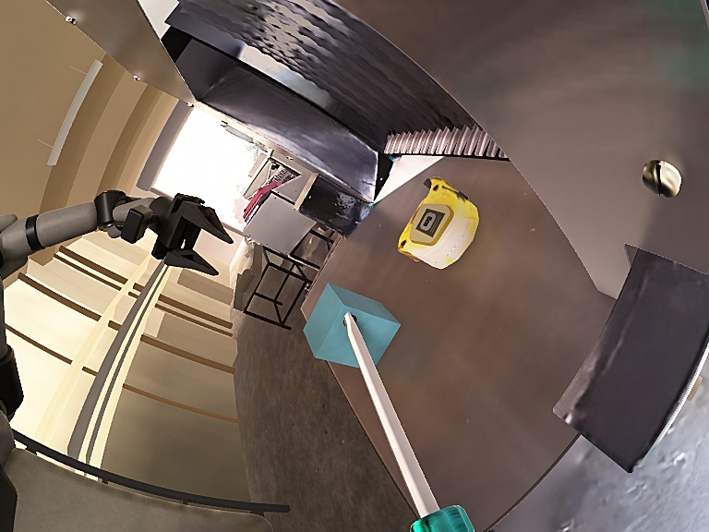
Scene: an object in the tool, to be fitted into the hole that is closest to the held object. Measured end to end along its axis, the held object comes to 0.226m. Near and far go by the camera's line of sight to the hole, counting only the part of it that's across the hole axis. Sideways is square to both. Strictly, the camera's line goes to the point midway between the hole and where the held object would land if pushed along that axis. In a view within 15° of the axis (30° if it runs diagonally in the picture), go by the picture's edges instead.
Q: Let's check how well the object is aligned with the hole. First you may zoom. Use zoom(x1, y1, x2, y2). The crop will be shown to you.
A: zoom(280, 260, 380, 360)
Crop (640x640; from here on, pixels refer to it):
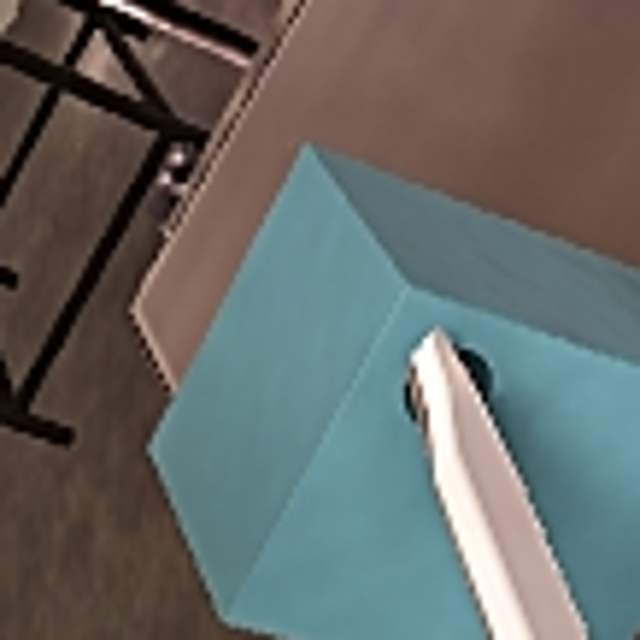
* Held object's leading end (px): (423, 348)
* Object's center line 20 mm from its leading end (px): (467, 469)
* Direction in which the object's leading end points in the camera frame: [-0.23, -0.43, 0.88]
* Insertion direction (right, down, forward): [-0.36, -0.34, 0.87]
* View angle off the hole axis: 37°
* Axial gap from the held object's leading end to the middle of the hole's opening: 5 mm
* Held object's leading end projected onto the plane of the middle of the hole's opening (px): (407, 326)
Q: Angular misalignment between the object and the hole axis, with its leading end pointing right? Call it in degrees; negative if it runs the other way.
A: +9
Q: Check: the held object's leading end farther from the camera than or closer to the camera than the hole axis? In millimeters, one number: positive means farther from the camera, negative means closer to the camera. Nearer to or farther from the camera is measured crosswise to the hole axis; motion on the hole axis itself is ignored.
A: -10
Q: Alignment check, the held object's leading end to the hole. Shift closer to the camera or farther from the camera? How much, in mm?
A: 10 mm farther
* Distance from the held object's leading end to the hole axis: 10 mm
